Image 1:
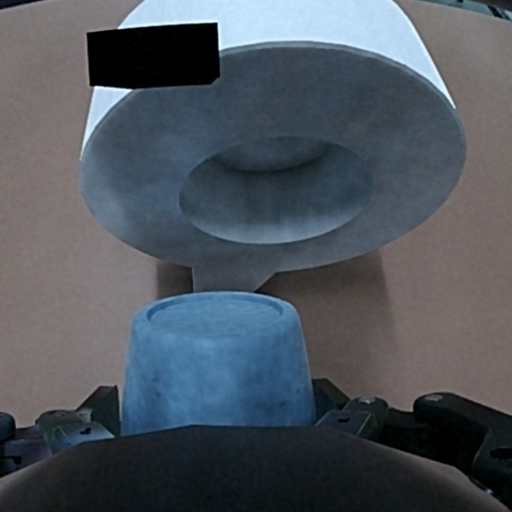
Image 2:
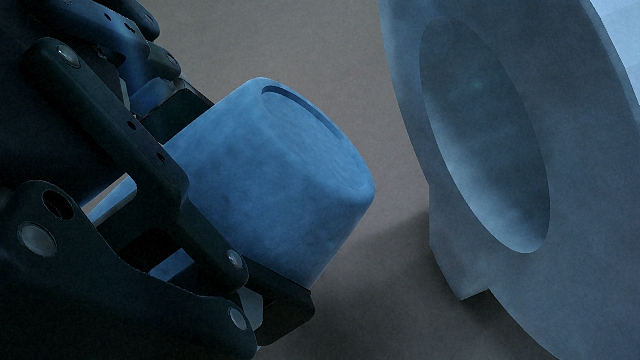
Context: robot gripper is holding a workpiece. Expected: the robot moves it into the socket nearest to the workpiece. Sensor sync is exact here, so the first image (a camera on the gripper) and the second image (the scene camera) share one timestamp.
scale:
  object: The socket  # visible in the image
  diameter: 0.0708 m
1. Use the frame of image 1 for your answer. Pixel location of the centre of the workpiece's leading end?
(214, 310)
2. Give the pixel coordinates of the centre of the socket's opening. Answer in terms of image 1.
(277, 200)
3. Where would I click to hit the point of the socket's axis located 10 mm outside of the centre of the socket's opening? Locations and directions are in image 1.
(280, 224)
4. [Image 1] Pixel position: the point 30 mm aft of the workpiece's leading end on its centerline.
(217, 394)
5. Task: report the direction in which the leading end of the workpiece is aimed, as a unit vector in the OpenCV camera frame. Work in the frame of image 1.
[-0.04, -0.99, -0.16]
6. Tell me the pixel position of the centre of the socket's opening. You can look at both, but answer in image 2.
(474, 137)
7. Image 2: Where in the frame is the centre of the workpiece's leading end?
(317, 135)
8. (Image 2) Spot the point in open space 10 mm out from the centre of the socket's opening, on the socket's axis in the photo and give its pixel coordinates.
(442, 150)
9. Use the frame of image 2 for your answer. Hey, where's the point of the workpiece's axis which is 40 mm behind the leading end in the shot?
(237, 217)
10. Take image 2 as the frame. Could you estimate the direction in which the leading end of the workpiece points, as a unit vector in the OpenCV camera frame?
[0.67, -0.66, -0.35]
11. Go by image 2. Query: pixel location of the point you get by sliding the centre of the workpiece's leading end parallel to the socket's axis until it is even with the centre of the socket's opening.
(436, 89)
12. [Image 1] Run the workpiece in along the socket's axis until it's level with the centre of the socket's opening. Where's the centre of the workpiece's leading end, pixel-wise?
(212, 201)
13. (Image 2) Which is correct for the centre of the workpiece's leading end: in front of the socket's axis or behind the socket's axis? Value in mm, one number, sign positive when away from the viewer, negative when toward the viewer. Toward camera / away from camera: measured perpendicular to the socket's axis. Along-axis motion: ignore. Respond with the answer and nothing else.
15.6
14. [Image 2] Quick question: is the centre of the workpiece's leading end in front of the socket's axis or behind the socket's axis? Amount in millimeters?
Behind, 15.6 mm
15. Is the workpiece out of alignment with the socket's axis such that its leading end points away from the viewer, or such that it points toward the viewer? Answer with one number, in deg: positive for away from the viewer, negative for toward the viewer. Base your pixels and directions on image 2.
-26
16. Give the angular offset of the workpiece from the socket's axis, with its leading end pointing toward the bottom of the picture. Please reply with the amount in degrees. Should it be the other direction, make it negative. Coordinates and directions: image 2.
-22
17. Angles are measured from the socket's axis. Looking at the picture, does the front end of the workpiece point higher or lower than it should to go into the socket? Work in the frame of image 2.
higher
